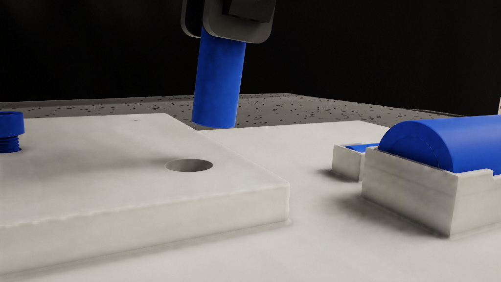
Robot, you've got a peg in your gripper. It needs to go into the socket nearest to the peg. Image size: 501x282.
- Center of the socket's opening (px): (189, 164)
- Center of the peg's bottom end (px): (213, 124)
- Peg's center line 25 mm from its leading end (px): (221, 53)
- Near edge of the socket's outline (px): (188, 171)
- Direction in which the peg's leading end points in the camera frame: [-0.14, 0.98, 0.17]
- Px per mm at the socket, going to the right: 2.8
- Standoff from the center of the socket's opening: 14 mm
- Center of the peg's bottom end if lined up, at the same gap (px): (189, 125)
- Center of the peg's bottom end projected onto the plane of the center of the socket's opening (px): (212, 162)
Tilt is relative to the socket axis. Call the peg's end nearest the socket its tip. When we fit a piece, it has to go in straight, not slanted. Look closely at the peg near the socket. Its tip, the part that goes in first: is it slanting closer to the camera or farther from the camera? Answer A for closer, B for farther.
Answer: A
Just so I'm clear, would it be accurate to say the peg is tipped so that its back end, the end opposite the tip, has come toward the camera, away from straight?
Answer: No
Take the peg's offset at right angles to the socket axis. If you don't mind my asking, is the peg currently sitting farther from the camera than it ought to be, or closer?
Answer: farther
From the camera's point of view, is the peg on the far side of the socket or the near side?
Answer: The far side
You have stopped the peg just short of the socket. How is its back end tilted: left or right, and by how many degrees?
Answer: Right, 6°
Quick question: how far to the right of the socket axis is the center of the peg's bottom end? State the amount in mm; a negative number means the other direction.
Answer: 8
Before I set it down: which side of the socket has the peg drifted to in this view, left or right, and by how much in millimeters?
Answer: Right, 8 millimeters
